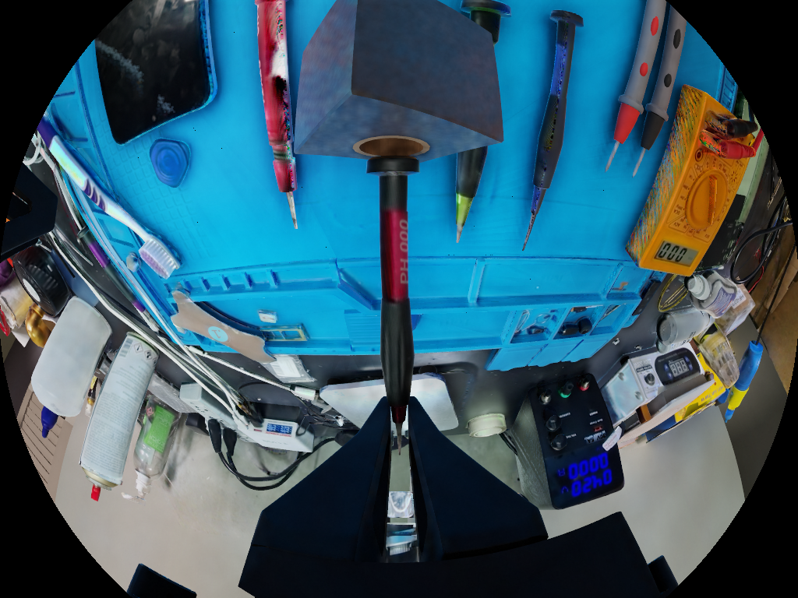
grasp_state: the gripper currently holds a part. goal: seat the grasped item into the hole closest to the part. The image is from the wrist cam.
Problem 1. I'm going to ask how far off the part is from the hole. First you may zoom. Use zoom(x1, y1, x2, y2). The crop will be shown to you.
zoom(260, 50, 560, 350)
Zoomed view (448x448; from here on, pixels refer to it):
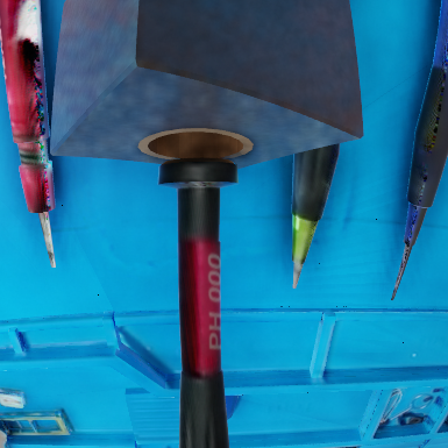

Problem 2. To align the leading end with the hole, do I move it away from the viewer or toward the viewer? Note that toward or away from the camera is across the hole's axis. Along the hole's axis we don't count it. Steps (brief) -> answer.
Leading end at (197, 161), hole at (195, 146)
Gap along the axis ≈ 1.8 mm
Pushed straight in, it lands at (197, 152)
Its miss has a component of 5.6 px away from the viewer
Scale that way ≈ 1.55 px/mm
Offset = 5.6 / 1.55 = 3.6 mm
So: toward

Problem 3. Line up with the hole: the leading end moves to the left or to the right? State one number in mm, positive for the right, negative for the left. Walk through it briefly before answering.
Leading end at (197, 161), hole at (195, 146)
Gap along the axis ≈ 1.8 mm
Pushed straight in, it lands at (197, 152)
Its miss has a component of 2.4 px to the right
Scale that way ≈ 5.58 px/mm
Offset = 2.4 / 5.58 = 0.4 mm
So: -0.4

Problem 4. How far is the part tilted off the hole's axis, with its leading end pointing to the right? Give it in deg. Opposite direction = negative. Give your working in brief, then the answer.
Leading end at (197, 161)
50 mm back along its center line: (202, 407)
If it were straight, that would be at (199, 422)
The difference has a component of 4.2 px to the right
At about 4.86 px/mm, that's 4.2 / 4.86 = 0.9 mm
Its rear end leans asin(0.9 / 50) = 1° that way, so its leading end points to the left
So: -1

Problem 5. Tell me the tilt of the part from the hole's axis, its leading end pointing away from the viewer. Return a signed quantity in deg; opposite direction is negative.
-9

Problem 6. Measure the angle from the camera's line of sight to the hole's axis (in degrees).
73

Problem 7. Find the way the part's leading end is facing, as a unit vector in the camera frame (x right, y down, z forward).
[-0.02, -0.92, -0.39]

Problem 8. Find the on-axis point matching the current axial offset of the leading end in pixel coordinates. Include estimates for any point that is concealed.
(195, 156)
